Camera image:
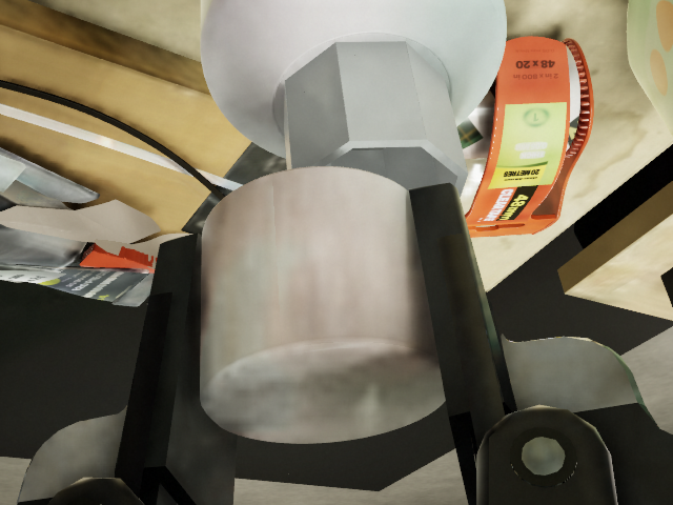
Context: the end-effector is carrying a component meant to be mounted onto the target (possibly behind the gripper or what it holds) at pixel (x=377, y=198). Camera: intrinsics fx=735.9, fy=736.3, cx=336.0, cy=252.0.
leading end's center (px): (314, 236)
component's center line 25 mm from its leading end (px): (329, 398)
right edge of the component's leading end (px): (425, 222)
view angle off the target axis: 53°
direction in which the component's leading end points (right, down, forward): [-0.09, -0.83, 0.54]
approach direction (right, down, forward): [-0.10, -0.83, 0.55]
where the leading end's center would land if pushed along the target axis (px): (312, 214)

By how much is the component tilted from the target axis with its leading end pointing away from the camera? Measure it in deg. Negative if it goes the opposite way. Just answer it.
-1

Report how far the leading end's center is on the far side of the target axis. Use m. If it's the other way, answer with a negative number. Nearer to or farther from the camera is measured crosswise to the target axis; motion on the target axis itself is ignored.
0.0016
